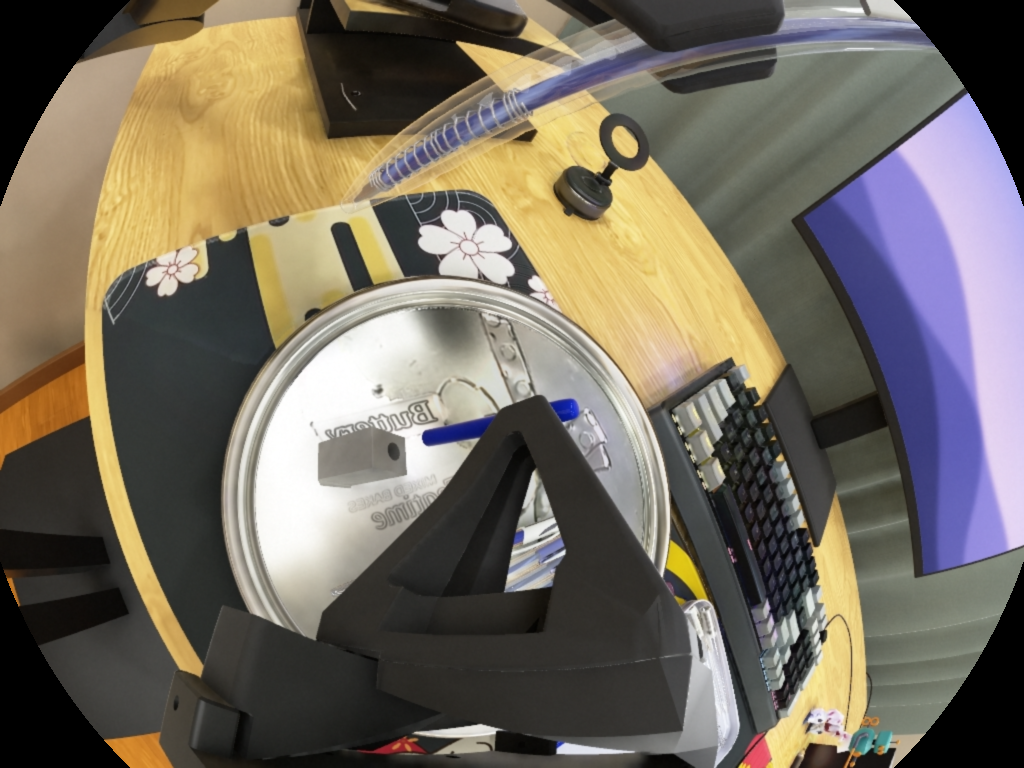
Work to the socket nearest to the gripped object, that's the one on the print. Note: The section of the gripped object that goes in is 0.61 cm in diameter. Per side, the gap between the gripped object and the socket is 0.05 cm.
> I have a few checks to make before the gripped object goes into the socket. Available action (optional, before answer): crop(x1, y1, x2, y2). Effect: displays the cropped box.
crop(300, 350, 480, 530)
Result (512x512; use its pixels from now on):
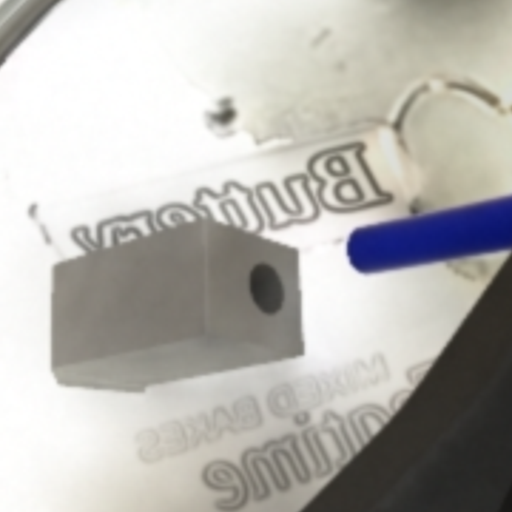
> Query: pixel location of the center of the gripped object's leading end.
[362, 251]
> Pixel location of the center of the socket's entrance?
[266, 288]
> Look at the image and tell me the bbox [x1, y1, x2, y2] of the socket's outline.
[249, 263, 283, 314]
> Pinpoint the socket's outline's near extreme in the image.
[250, 293]
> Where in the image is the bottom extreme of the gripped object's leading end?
[368, 275]
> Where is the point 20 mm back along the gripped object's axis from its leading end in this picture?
[489, 226]
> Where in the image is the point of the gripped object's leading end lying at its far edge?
[378, 247]
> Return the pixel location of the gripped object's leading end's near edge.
[345, 255]
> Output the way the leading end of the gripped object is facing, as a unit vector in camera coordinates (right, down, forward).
[-0.85, 0.23, 0.48]
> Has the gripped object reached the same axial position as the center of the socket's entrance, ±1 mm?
no
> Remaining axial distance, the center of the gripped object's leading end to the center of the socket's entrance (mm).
19.1 mm
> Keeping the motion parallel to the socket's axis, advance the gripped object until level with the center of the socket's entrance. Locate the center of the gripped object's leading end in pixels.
[249, 280]
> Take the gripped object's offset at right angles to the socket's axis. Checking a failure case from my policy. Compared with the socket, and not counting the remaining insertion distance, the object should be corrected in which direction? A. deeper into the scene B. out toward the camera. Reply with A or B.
A
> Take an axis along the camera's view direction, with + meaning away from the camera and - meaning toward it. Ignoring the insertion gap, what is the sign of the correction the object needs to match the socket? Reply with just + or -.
+
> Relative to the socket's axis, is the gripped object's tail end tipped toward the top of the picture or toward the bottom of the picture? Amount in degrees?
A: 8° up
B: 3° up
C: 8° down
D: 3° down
D
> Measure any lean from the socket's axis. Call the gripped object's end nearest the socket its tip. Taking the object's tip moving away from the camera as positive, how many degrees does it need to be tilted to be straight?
-9°
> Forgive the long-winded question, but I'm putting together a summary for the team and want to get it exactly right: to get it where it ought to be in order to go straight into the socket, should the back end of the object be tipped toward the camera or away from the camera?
Away
